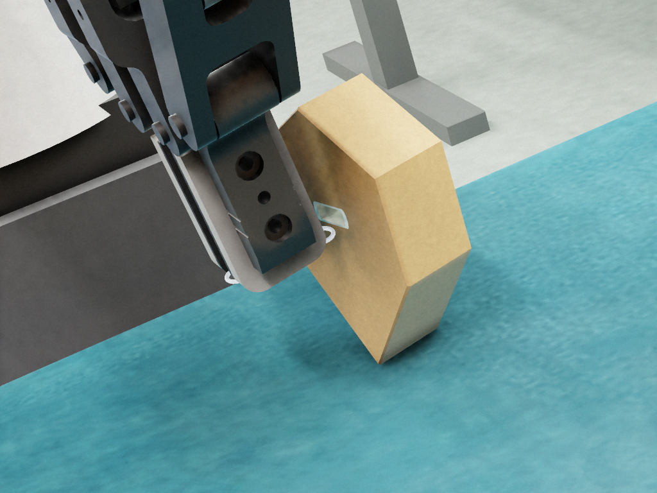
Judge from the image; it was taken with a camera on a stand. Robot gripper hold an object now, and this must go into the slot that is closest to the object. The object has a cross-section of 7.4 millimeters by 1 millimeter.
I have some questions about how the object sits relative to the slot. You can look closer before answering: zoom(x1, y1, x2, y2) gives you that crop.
zoom(290, 180, 390, 280)
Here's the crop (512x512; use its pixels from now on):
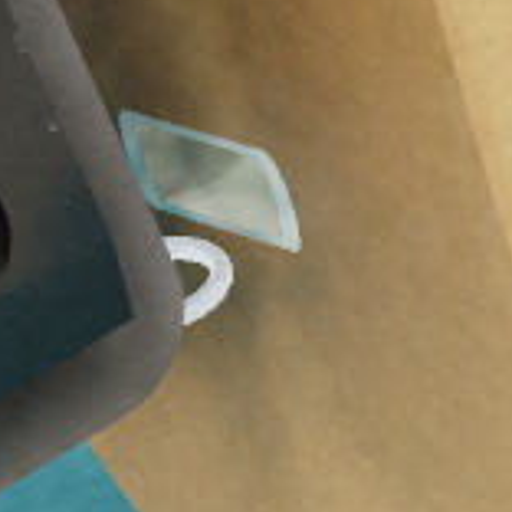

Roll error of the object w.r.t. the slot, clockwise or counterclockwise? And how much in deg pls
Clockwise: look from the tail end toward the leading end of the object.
clockwise, 6.1 degrees

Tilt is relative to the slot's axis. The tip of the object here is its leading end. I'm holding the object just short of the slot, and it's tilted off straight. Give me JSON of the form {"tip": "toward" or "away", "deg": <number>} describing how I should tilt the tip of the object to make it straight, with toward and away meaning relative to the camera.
{"tip": "away", "deg": 10.0}

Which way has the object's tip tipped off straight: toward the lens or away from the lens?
Toward the lens, by 10.0°.

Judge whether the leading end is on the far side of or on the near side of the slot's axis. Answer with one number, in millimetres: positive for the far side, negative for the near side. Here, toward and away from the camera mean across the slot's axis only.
+0.9
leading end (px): [223, 252]
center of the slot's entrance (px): [208, 179]
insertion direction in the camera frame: [0.77, -0.46, 0.44]
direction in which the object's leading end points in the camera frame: [0.86, -0.43, 0.28]
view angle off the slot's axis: 63.1 degrees
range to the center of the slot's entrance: 35.9 cm
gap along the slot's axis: 0.8 mm
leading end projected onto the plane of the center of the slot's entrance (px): [236, 245]
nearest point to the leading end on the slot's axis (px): [195, 187]
